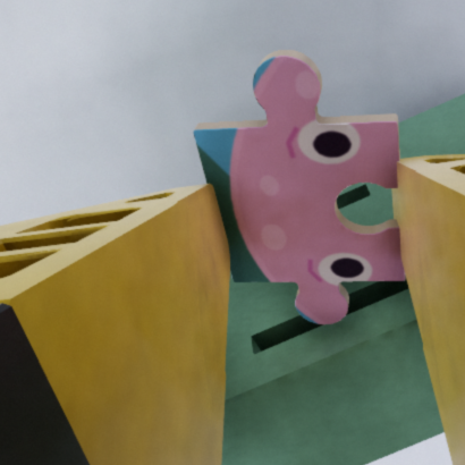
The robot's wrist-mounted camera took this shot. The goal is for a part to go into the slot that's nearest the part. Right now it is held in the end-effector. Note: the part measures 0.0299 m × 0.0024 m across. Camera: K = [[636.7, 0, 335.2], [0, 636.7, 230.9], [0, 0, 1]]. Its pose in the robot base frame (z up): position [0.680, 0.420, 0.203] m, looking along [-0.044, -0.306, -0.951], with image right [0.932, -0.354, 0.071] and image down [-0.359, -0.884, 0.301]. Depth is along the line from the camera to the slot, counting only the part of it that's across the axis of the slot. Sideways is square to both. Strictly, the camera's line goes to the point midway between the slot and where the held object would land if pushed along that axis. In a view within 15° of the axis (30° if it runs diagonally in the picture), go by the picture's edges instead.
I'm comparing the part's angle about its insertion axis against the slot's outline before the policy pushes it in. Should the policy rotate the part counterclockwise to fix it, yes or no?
Yes.
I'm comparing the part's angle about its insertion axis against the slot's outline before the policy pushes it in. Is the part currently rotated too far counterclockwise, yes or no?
No.
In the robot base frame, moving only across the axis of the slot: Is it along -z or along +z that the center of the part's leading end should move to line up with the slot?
-z
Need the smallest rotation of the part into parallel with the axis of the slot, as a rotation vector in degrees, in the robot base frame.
[-1, -5, 14]
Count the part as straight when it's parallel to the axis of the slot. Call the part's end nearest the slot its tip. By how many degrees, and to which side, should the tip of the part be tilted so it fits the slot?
14° to the right
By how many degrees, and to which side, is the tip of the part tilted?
14° to the left
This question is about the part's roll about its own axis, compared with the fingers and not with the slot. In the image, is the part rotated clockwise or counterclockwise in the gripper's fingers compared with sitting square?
clockwise
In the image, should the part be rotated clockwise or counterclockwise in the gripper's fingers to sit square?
counterclockwise
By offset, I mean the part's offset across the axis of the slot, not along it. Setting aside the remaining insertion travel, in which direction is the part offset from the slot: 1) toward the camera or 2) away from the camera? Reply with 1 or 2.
1
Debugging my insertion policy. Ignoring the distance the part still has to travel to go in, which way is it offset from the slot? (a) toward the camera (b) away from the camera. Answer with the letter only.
a
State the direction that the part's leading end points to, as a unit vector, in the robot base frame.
[-0.21, -0.92, -0.32]
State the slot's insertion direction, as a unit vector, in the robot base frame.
[0.04, -0.95, -0.32]
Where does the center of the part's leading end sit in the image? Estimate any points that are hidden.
(325, 320)
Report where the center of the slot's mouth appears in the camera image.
(330, 312)
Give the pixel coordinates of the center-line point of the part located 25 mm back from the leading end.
(307, 208)
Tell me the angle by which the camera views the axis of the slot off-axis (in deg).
48
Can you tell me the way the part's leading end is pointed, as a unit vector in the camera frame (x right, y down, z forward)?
[0.10, 0.79, 0.60]
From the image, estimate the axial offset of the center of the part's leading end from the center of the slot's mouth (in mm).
2.5
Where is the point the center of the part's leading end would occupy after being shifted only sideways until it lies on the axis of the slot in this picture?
(325, 303)
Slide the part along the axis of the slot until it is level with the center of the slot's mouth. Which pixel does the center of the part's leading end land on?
(330, 329)
